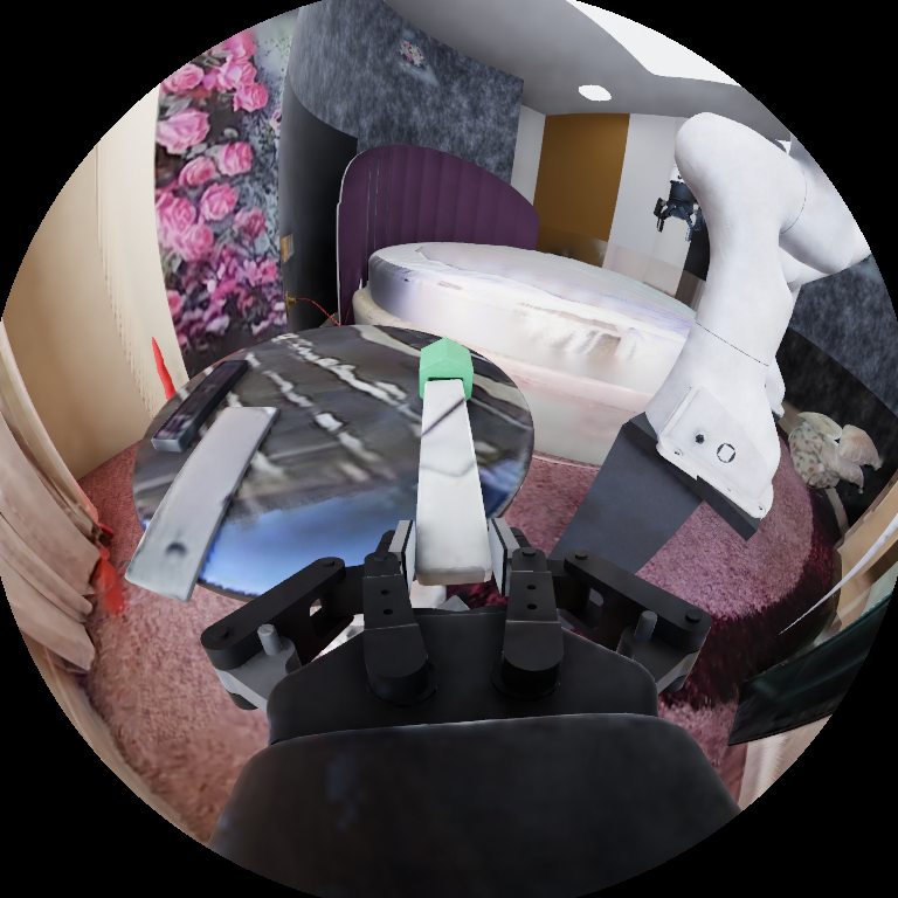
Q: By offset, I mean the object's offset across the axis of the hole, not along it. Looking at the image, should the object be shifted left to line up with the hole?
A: No

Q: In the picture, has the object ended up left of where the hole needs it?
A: Yes

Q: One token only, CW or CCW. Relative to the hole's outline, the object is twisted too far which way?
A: CCW

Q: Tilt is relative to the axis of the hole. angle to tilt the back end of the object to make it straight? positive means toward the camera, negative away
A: -6.1°

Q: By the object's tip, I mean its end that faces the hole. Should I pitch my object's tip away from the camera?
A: No.

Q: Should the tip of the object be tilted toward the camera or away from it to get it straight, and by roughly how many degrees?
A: Toward the camera, 6.1°
